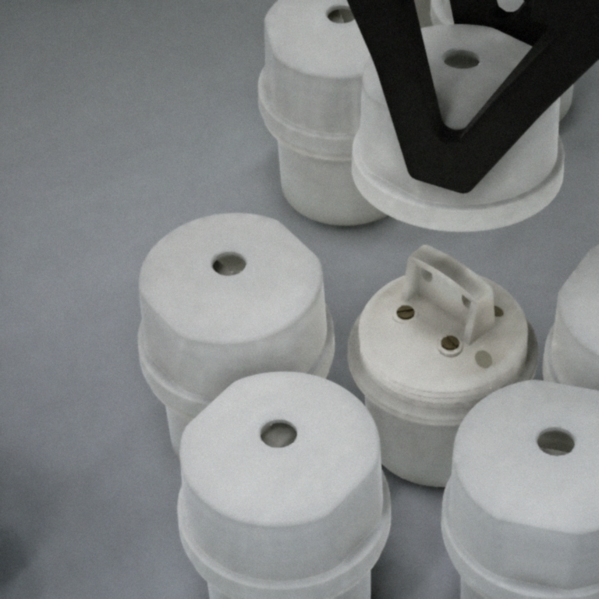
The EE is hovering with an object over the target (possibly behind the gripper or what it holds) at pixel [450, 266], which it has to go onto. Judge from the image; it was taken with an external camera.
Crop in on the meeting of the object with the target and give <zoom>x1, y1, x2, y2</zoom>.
<zoom>270, 70, 580, 380</zoom>
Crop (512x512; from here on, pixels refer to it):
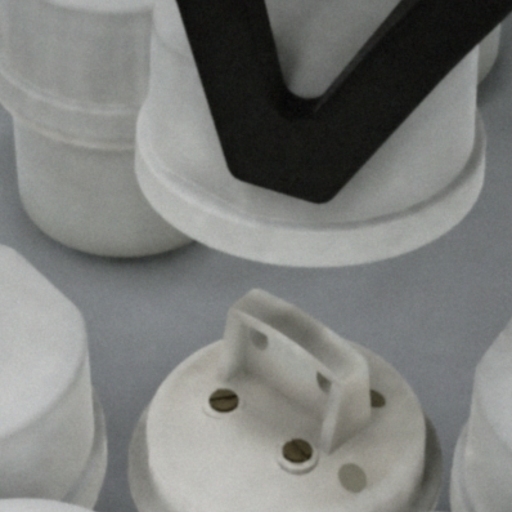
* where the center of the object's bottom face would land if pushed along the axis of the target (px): [305, 297]
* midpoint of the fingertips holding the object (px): [324, 89]
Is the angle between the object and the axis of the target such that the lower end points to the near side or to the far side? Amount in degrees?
near side, 7°
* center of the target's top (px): [297, 324]
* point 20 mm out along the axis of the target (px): [300, 226]
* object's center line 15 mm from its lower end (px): [312, 77]
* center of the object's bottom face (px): [308, 164]
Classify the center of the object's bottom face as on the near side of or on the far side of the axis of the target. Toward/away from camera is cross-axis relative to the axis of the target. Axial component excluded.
far side
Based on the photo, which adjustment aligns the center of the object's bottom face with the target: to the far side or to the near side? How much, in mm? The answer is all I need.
near side, 6 mm
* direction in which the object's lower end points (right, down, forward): [0.01, 0.78, 0.63]
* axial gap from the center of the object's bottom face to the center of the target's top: 27 mm
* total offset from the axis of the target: 6 mm
